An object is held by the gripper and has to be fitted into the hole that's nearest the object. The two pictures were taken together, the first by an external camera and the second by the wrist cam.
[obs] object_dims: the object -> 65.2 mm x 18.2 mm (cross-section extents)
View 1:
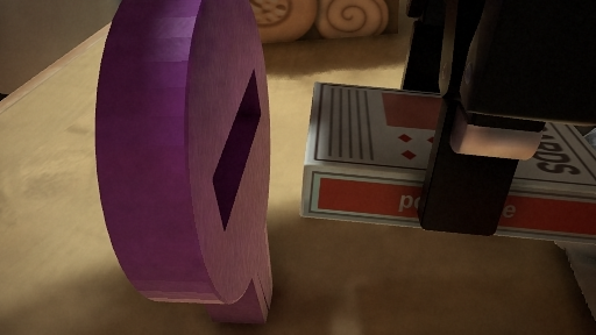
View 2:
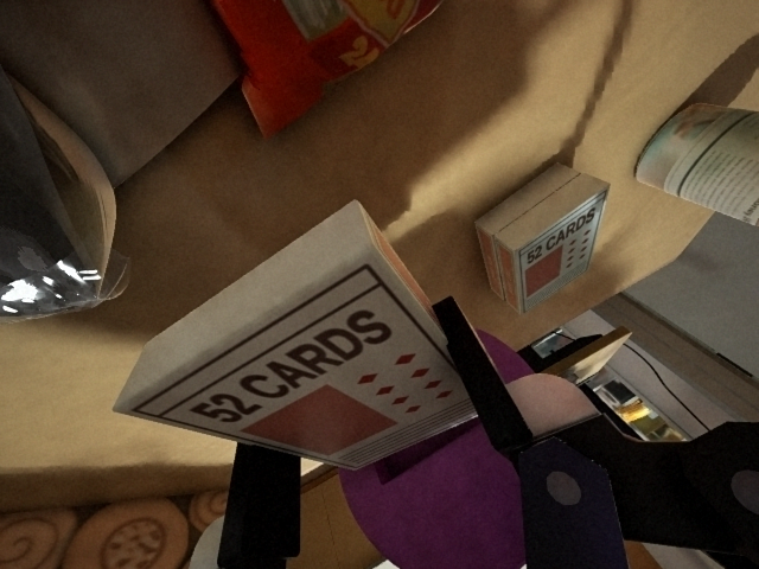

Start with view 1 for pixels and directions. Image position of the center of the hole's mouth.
(241, 141)
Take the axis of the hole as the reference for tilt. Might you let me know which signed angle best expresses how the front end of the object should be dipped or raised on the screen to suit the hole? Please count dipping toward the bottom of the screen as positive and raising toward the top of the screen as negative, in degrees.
+5.6°
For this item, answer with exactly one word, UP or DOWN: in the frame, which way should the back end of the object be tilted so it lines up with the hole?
UP
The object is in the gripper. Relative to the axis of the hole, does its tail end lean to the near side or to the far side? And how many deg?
6.0° to the far side
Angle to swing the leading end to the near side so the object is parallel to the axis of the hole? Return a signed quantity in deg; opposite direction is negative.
-6.0
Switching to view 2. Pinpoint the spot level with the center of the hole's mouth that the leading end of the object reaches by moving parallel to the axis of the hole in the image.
(431, 425)
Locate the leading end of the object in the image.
(415, 418)
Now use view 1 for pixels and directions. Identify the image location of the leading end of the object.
(307, 140)
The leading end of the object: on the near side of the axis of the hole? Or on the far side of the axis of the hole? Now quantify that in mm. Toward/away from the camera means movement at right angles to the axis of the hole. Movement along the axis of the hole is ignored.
0 mm
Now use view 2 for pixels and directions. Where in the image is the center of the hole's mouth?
(430, 424)
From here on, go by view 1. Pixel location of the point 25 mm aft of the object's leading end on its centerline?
(382, 147)
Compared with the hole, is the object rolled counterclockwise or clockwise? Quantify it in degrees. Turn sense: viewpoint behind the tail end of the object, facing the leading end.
8.3° clockwise
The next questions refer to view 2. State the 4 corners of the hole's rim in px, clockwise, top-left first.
(365, 440), (476, 367), (505, 407), (381, 486)
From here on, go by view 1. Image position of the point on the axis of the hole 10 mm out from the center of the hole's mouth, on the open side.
(269, 140)
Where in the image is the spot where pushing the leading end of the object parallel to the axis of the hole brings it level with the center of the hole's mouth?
(240, 140)
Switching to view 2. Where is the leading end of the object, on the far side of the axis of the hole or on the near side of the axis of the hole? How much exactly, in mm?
0 mm
